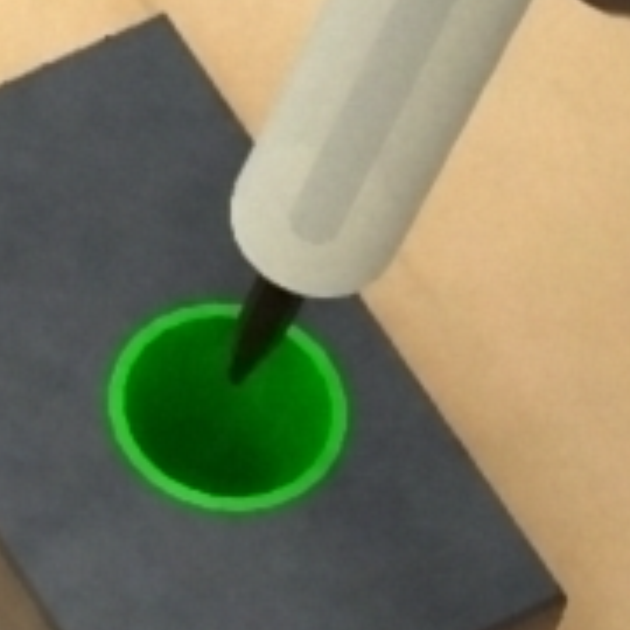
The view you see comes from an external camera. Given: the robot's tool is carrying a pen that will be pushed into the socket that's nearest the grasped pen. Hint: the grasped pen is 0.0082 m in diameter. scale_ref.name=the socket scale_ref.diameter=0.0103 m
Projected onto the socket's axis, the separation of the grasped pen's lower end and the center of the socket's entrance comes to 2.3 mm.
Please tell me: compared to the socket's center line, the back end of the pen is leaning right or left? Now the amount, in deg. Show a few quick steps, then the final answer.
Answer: Bottom at (235, 377)
30 mm back along its center line: (388, 72)
If it were straight, that would be at (323, 45)
The difference has a component of 70.6 px right
At about 22.18 px/mm, that's 70.6 / 22.18 = 3.2 mm
Its back end leans asin(3.2 / 30) = 6° that way, so its bottom points left
Final answer: right, 6°
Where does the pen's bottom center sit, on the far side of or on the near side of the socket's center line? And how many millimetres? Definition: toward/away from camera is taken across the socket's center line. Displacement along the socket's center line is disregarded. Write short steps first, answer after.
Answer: Bottom at (235, 377), socket at (227, 406)
Gap along the axis ≈ 2.3 mm
Pushed straight in, it lands at (229, 400)
Its miss has a component of 5.5 px to the far side
Scale that way ≈ 17.42 px/mm
Offset = 5.5 / 17.42 = 0.3 mm
Final answer: far side, 0.3 mm
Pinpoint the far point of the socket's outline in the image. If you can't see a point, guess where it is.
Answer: (250, 319)
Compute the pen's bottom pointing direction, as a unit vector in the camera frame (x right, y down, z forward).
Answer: [-0.16, 0.45, 0.88]
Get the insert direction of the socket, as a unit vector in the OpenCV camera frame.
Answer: [-0.07, 0.50, 0.87]
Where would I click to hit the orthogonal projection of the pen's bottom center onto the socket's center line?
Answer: (233, 383)
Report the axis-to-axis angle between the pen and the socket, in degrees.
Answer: 6°
